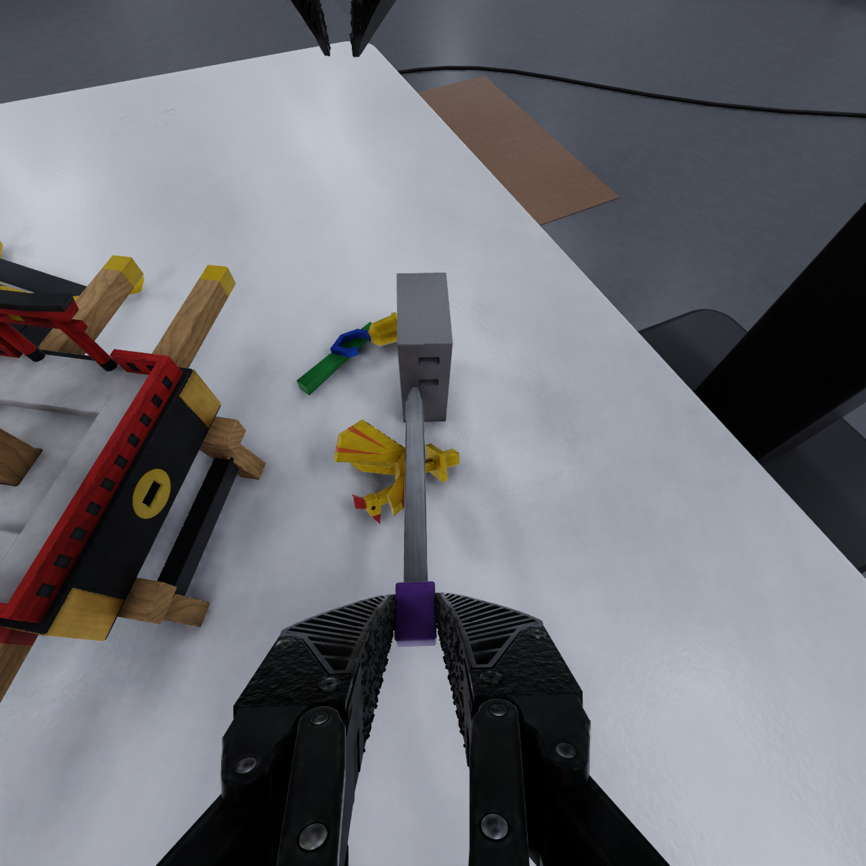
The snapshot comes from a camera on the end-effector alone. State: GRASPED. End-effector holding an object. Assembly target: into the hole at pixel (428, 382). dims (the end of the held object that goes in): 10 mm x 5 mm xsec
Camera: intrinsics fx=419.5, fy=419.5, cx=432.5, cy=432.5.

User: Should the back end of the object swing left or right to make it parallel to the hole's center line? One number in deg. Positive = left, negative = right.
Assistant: -1

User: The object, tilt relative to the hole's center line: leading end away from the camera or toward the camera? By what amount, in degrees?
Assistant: 9° away

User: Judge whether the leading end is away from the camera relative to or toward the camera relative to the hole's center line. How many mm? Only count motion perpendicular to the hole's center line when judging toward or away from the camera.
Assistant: 4.4 mm away

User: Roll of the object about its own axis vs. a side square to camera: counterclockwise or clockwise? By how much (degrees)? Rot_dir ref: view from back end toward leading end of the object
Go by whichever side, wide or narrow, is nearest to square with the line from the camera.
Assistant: 3° counterclockwise
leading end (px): (414, 389)
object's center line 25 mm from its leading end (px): (415, 421)
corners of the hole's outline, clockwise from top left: (418, 379), (438, 379), (438, 385), (418, 386)
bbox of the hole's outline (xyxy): [418, 379, 438, 386]
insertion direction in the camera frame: [-0.05, -0.87, 0.50]
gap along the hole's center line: 1.1 mm
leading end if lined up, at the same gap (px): (428, 384)
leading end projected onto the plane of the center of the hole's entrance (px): (414, 387)
